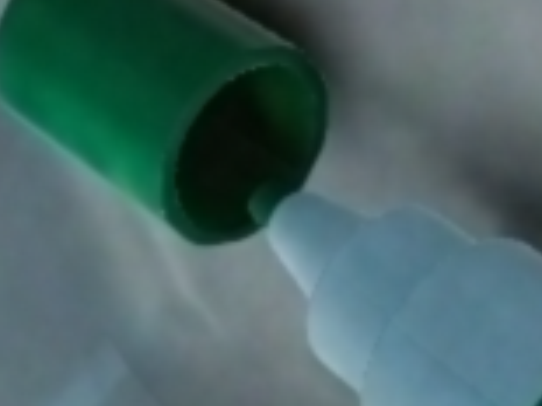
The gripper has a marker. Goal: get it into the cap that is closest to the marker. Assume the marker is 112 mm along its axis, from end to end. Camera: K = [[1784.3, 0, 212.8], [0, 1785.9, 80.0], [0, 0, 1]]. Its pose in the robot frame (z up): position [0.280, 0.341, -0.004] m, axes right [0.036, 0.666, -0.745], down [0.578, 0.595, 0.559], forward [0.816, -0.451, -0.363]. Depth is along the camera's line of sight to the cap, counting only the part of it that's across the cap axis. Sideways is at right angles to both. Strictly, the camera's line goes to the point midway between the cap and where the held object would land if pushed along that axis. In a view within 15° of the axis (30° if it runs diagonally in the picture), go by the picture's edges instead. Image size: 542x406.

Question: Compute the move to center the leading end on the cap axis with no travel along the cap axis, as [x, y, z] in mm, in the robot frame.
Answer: [-4.2, -1.3, -0.5]
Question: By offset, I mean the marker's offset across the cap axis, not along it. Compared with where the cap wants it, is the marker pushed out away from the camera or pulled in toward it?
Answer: Pushed out
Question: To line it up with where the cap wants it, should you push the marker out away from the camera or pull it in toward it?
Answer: Pull in
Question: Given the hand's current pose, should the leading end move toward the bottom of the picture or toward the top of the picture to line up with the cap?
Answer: Up
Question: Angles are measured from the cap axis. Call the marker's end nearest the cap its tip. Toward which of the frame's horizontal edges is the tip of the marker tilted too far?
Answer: Toward the top edge
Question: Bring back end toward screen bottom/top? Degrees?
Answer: Toward screen top, 2.7°
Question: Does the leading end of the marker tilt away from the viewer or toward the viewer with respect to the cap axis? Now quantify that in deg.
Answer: Away, 1.3°
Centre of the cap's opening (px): [249, 149]
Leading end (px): [263, 196]
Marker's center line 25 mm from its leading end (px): [485, 369]
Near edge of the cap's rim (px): [199, 115]
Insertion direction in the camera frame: [-0.63, -0.40, 0.67]
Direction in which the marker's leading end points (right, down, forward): [-0.59, -0.43, 0.68]
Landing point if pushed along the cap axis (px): [256, 192]
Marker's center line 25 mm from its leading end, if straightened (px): [498, 358]
